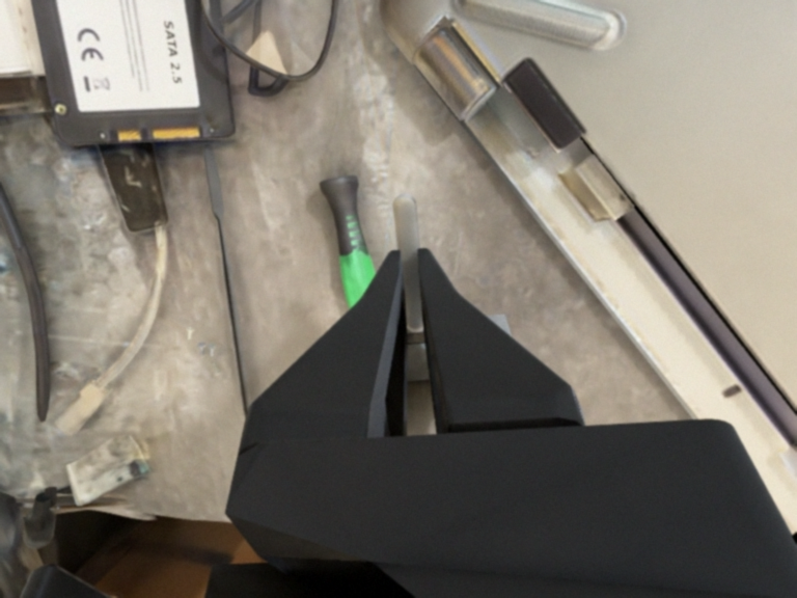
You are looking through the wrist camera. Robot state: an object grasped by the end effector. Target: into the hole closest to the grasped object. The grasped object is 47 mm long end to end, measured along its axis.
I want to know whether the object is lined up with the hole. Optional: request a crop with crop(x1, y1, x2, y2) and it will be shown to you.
crop(340, 240, 470, 370)
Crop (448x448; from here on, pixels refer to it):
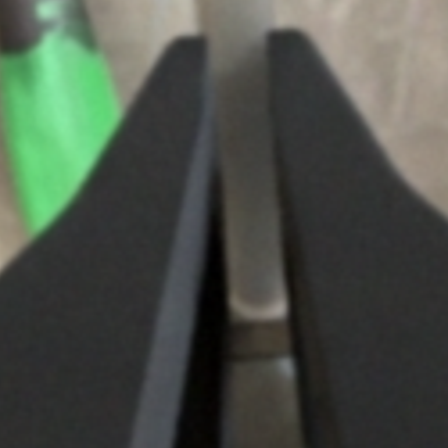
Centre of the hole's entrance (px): (268, 339)
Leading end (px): (263, 320)
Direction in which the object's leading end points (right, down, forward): [0.09, 0.81, 0.58]
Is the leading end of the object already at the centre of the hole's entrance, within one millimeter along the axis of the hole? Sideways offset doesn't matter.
Yes
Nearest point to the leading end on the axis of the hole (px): (267, 335)
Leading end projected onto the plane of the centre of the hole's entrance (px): (264, 324)
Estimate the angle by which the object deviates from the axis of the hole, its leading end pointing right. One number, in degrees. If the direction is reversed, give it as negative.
-1
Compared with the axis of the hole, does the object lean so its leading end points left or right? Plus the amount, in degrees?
Left, 1°
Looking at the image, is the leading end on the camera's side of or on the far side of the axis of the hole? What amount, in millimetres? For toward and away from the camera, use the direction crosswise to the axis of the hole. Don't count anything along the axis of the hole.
Far side, 2.2 mm
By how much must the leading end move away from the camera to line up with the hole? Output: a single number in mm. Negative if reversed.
-2.2
